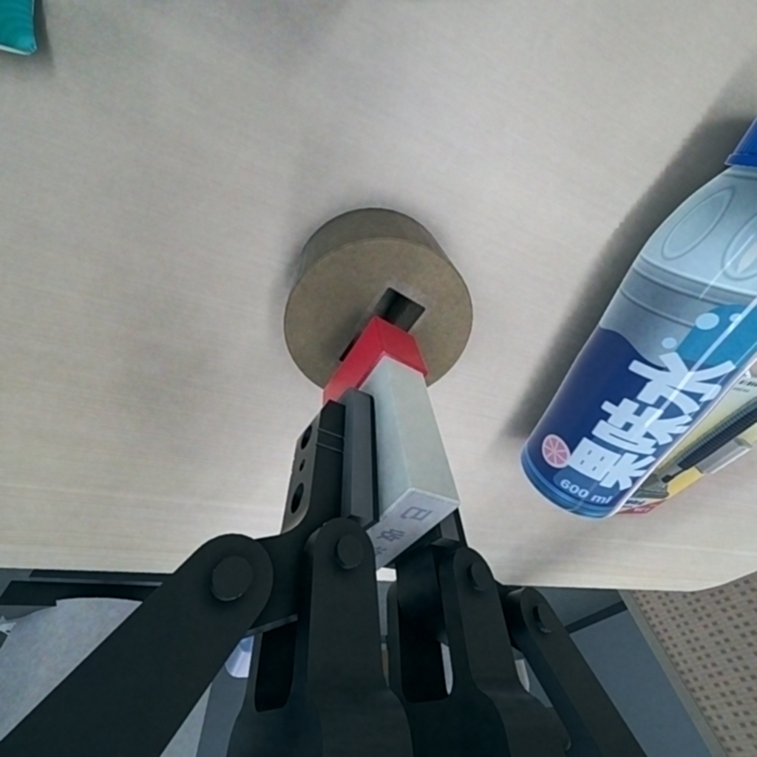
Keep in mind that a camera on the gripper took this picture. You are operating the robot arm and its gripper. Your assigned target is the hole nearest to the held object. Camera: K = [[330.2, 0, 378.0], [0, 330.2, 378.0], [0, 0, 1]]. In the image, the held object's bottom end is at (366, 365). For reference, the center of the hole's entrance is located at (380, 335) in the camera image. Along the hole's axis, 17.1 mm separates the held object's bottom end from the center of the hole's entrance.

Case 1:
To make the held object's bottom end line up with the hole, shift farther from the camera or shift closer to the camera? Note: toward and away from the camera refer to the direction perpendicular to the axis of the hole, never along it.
Closer
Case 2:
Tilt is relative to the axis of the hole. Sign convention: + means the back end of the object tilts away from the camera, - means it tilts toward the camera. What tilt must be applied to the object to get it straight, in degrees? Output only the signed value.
+2
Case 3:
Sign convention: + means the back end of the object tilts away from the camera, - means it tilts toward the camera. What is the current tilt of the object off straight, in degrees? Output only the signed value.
-2
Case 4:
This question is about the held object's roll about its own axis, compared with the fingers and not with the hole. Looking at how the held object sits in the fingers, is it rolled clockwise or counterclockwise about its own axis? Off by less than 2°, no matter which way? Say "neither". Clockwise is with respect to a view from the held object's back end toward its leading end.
neither
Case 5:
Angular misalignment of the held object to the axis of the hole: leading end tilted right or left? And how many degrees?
1° left
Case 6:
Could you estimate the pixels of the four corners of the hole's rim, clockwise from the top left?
(388, 286), (426, 308), (373, 375), (338, 360)
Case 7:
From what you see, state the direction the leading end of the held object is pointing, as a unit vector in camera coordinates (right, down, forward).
[-0.11, -0.61, 0.79]
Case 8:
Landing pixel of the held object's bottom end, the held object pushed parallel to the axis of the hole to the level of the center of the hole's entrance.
(363, 340)
